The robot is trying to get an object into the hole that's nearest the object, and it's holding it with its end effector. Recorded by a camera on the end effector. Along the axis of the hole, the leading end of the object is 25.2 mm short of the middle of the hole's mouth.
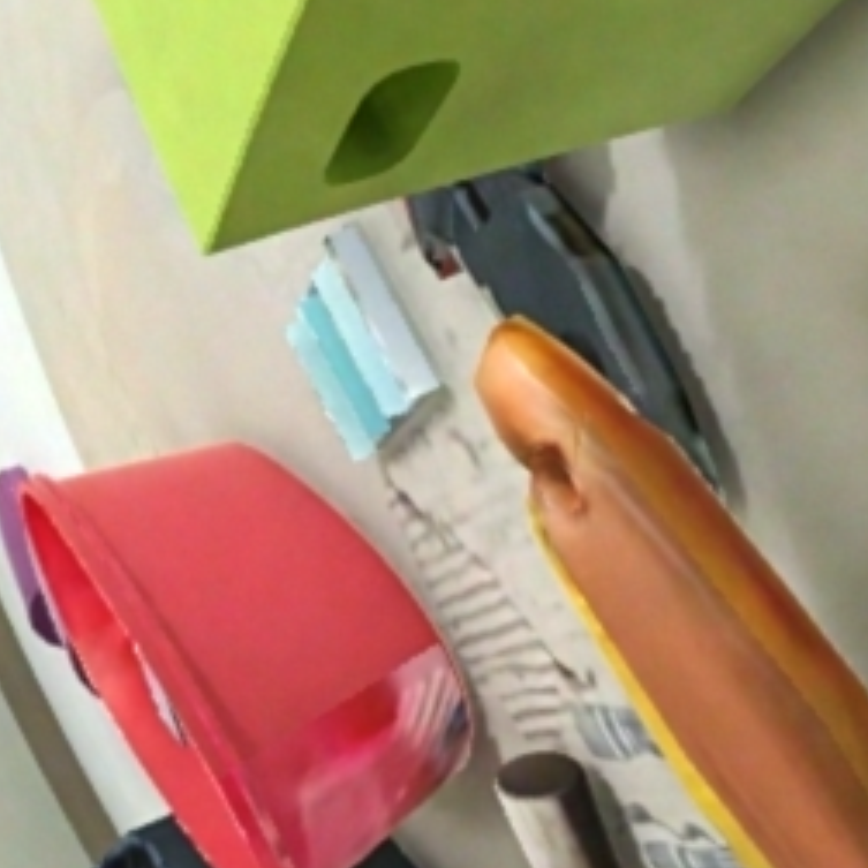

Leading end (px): x=499, y=326
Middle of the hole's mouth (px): x=389, y=126
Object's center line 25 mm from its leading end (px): x=622, y=514
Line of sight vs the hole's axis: 65 degrees
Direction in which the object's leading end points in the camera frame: [-0.55, -0.83, 0.06]
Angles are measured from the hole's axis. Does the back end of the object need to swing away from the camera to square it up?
No
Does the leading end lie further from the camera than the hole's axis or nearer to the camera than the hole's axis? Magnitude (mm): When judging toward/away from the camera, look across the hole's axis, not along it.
6 mm further
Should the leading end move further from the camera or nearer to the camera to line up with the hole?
Nearer
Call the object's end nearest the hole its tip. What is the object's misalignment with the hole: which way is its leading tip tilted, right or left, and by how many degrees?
Left, 4 degrees
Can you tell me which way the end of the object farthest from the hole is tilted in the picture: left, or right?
Right
